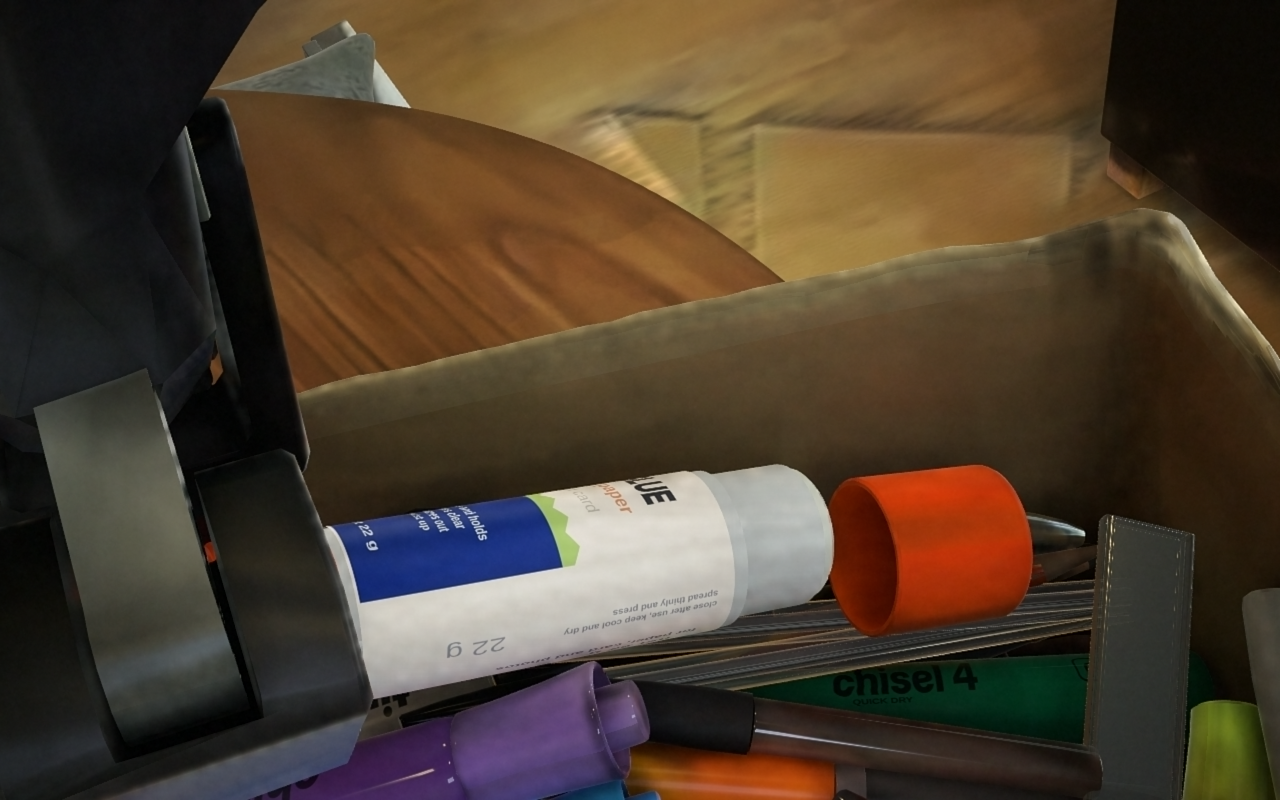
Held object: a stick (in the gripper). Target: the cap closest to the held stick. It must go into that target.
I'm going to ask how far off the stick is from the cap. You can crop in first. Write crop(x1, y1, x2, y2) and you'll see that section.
crop(410, 80, 1130, 800)
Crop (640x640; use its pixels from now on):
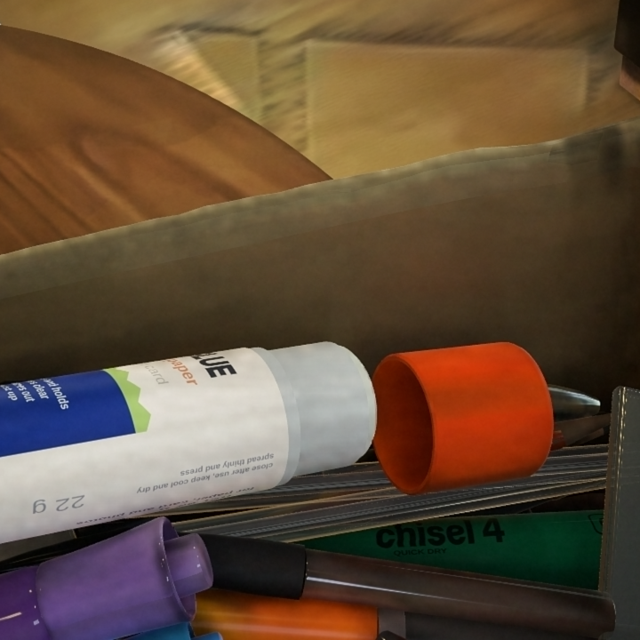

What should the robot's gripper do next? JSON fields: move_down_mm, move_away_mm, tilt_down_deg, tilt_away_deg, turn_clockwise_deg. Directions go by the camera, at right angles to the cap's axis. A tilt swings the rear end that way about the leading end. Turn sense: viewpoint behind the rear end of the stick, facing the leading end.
{"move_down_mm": 5.5, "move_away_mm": -1.4, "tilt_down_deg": -3, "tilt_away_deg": 6, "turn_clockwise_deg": 0}
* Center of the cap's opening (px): [400, 424]
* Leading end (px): [347, 401]
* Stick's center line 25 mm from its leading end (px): [230, 420]
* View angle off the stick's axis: 59°
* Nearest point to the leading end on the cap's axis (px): [354, 430]
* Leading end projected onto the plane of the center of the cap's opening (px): [392, 396]
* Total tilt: 7°
